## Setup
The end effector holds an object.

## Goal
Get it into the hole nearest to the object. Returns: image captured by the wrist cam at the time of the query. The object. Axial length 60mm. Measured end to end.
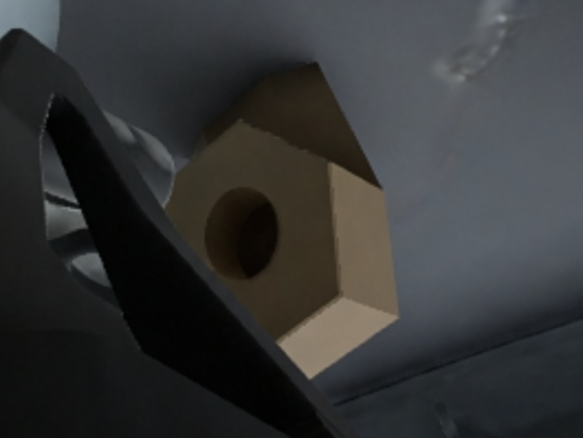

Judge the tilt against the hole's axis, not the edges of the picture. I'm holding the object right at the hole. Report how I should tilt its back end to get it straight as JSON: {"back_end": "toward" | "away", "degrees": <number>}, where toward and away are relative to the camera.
{"back_end": "away", "degrees": 4}
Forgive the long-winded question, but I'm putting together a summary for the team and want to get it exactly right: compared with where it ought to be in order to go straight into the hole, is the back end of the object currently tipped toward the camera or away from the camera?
Toward
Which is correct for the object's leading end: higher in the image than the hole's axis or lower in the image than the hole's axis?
higher
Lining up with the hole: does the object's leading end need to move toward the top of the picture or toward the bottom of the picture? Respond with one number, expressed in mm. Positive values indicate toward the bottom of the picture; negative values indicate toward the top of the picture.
+2
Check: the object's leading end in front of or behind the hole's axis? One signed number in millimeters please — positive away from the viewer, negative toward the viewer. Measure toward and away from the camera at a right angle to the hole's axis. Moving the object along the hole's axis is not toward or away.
+2
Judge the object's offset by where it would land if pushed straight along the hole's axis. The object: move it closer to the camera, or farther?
Closer
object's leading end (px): (147, 183)
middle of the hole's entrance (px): (239, 232)
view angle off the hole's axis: 35°
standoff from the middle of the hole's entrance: 30 mm
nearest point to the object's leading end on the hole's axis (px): (150, 197)
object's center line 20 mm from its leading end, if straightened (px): (76, 154)
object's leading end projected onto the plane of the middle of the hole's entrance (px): (236, 219)
